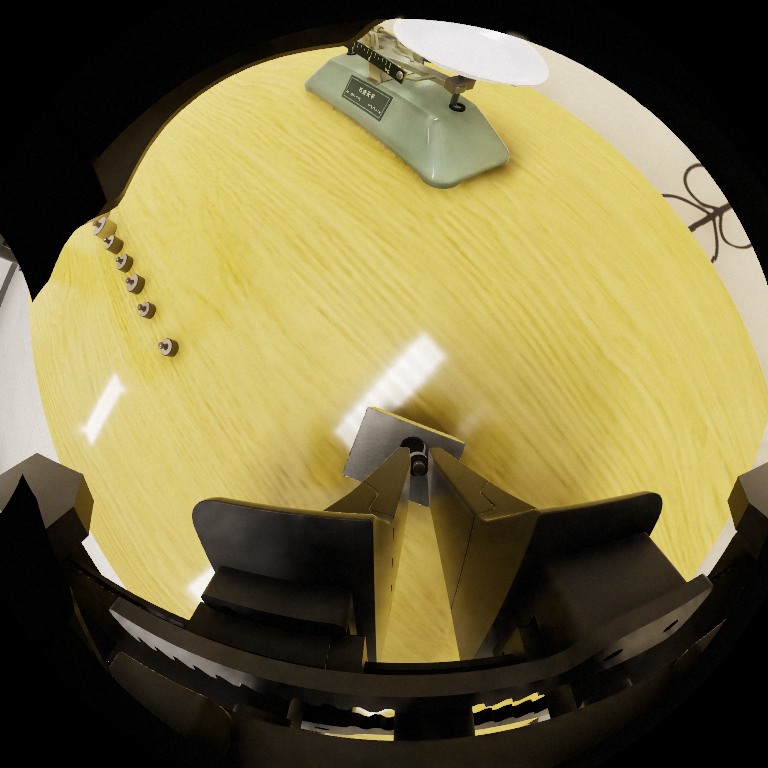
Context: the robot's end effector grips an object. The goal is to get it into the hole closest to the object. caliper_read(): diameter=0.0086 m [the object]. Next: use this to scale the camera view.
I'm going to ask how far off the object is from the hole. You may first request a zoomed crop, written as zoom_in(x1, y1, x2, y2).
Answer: zoom_in(360, 410, 460, 510)
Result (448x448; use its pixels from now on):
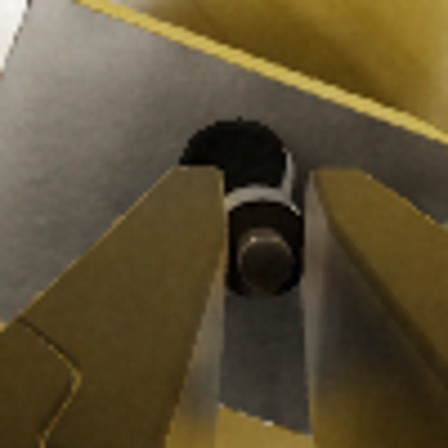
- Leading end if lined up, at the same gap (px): x=235, y=177
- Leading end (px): x=255, y=233
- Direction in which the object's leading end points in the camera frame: [0.04, 0.06, 1.00]
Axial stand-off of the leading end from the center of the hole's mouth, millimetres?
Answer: Can't tell exactly from nearly end-on: roughly 0 to 4 mm. A look from the side would help.
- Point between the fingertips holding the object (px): x=248, y=228
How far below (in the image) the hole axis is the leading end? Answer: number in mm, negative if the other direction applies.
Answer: +5.0
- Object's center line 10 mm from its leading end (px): x=263, y=257
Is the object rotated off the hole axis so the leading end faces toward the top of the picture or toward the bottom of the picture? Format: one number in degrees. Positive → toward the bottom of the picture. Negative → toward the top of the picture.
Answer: -0.8
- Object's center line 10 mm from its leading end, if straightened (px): x=260, y=255
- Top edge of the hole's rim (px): x=235, y=118
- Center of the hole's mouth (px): x=235, y=175
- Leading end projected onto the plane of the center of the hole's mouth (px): x=254, y=231
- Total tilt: 1.5 degrees
